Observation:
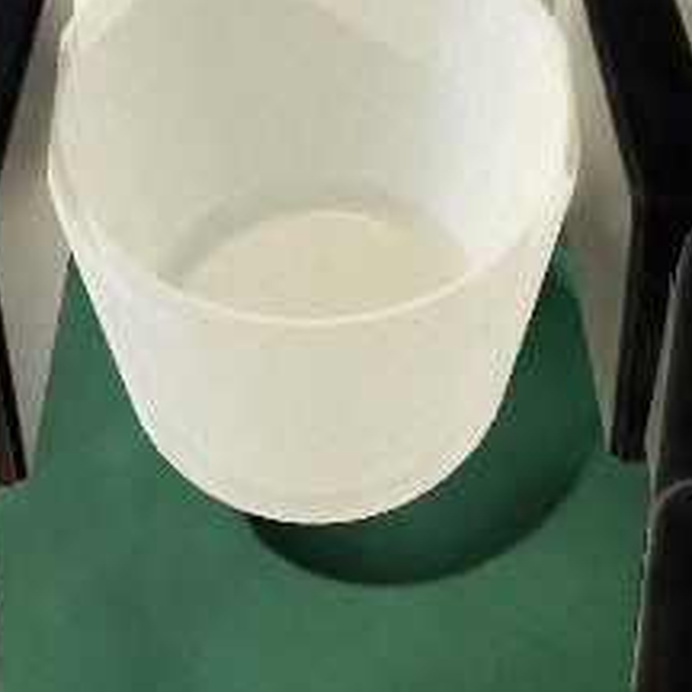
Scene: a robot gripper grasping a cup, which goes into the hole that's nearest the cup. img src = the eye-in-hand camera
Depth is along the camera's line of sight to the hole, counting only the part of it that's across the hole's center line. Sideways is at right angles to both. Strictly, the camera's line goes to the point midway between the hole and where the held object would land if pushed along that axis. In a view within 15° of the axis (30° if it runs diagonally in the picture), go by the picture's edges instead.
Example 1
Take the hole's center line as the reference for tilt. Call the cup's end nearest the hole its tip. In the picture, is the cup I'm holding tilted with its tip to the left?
Yes

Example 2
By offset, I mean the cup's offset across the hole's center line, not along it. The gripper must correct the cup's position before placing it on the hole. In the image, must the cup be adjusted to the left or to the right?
To the right

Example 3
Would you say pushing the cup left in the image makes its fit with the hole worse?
Yes

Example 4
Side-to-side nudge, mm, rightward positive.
5.4 mm
